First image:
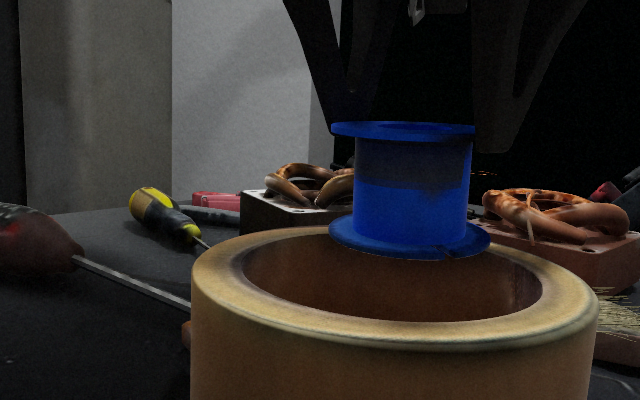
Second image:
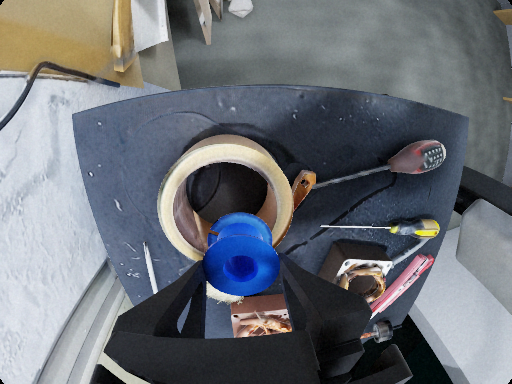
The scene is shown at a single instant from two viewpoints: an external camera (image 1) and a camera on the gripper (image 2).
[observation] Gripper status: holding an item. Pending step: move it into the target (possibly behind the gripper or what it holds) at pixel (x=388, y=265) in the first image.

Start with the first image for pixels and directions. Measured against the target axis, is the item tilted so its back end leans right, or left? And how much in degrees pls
Left, 1°
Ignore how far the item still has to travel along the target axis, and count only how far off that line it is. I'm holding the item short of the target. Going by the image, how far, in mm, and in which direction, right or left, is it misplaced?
4.9 mm, right
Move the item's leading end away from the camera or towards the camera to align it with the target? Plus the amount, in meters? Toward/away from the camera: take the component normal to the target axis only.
Towards, 0.0242 m
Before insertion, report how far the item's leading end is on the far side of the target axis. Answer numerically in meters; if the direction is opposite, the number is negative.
0.0242
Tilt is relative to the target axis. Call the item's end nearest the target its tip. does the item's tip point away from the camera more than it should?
yes
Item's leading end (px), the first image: (407, 234)
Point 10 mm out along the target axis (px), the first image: (390, 230)
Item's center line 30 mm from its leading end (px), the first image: (413, 140)
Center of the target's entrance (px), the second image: (224, 214)
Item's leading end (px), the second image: (239, 241)
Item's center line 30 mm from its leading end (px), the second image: (240, 265)
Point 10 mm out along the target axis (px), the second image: (223, 221)
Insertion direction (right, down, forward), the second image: [-0.09, -0.37, 0.92]
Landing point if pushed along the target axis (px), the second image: (239, 238)
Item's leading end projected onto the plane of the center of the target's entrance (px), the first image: (406, 246)
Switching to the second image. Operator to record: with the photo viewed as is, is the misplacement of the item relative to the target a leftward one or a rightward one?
Rightward
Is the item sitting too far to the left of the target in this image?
No
